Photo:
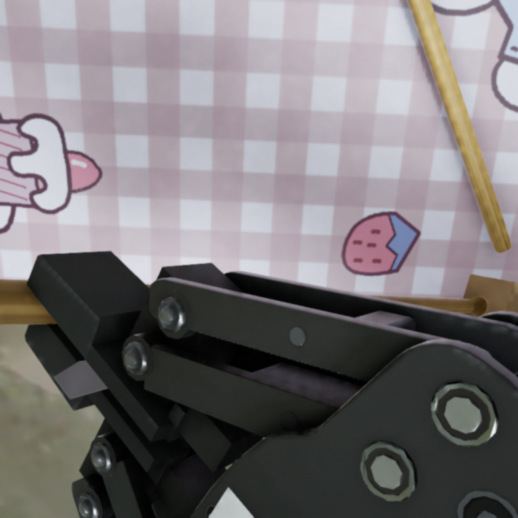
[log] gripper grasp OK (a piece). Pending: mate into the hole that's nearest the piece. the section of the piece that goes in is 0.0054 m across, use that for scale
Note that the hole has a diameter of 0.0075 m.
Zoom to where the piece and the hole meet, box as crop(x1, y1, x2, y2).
crop(418, 260, 518, 360)
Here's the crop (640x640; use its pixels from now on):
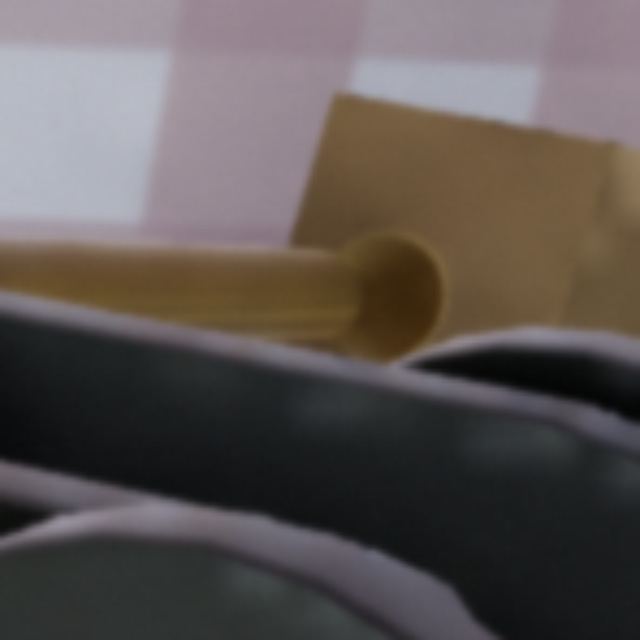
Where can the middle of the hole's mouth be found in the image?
(381, 298)
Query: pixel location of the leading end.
(328, 293)
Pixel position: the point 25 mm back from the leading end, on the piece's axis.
(107, 292)
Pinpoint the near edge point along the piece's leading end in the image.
(367, 310)
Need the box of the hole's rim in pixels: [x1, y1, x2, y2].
[320, 235, 442, 362]
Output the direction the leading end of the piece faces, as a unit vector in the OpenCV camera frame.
[0.72, 0.06, 0.69]
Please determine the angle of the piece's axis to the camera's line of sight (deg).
26°
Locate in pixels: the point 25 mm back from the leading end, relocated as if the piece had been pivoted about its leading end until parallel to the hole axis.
(88, 187)
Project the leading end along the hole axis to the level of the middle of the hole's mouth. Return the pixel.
(351, 304)
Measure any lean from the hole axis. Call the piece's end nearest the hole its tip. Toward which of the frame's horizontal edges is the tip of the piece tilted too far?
Toward the top edge
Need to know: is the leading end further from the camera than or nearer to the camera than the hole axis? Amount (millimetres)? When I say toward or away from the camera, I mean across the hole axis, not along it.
Further, 1.5 mm
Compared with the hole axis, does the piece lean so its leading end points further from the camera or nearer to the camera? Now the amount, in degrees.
Further, 8°
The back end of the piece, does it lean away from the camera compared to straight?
No
